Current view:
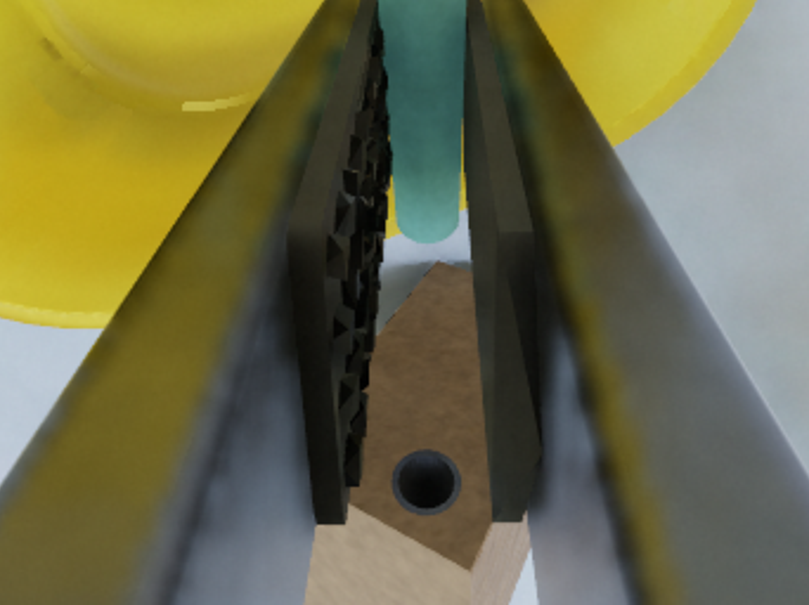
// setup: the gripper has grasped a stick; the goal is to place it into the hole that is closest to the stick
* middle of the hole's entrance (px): (426, 481)
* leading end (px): (427, 219)
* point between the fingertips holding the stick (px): (424, 79)
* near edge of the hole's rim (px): (426, 509)
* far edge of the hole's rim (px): (426, 455)
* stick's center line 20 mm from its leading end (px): (425, 117)
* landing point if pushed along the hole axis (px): (429, 527)
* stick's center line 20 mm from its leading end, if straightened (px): (426, 94)
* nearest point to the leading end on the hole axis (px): (423, 186)

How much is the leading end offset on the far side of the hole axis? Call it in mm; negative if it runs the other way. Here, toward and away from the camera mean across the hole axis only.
-9

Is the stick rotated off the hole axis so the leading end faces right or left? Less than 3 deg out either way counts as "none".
none

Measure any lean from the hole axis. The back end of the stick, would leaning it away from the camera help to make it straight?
Yes

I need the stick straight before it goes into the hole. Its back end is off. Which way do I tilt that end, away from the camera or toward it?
Away from the camera.
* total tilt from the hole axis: 15 deg
